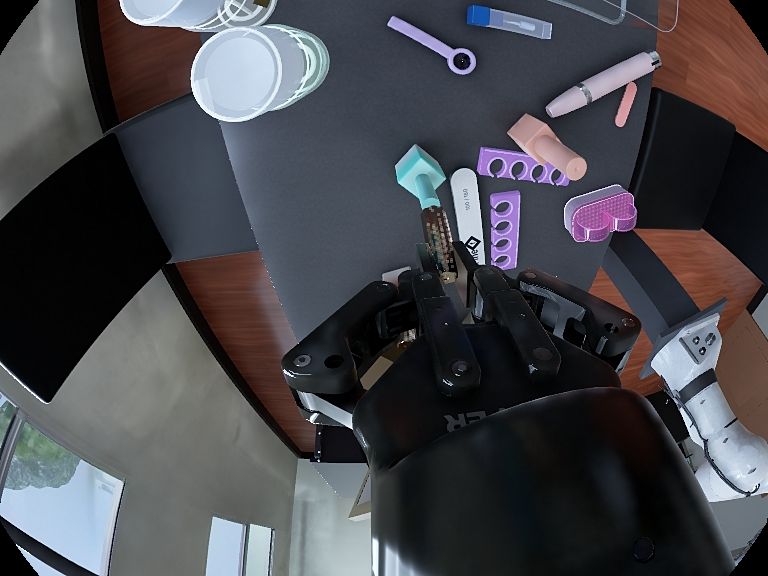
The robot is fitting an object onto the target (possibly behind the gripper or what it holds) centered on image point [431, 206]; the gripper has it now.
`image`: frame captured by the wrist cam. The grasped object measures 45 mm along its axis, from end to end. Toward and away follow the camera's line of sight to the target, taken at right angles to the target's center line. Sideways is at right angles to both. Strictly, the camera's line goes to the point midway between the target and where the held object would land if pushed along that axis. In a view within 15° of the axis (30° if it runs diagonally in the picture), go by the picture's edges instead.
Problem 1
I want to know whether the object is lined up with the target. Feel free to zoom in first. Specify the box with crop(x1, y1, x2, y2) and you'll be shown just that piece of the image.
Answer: crop(390, 180, 500, 290)
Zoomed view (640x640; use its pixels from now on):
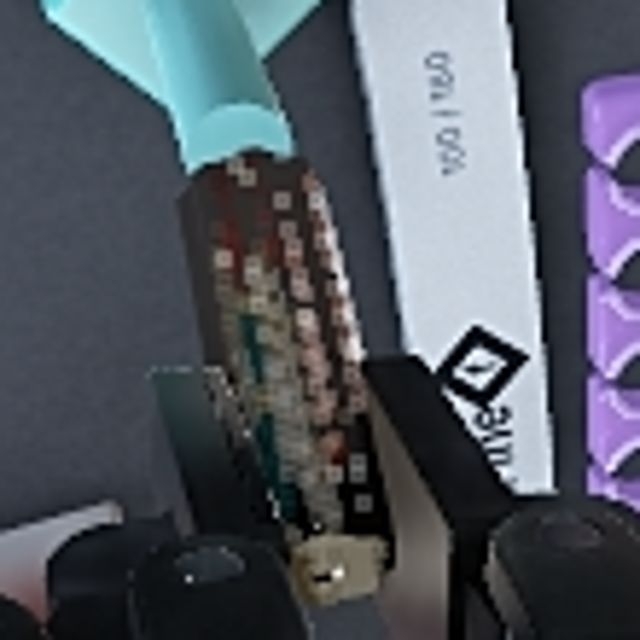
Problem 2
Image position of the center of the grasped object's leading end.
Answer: [250, 197]
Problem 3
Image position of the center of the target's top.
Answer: [239, 152]
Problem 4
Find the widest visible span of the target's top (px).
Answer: 109 px
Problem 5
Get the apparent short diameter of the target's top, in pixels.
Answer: 95 px
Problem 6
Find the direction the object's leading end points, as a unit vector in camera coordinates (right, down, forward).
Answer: [-0.07, -0.88, 0.47]
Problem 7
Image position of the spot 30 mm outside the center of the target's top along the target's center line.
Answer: [286, 299]
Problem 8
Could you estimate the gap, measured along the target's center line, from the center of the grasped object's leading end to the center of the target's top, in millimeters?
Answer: 10.1 mm
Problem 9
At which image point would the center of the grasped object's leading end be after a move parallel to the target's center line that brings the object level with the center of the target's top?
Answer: [235, 152]
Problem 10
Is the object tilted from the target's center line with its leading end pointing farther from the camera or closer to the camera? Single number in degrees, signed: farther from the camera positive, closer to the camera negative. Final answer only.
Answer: -19
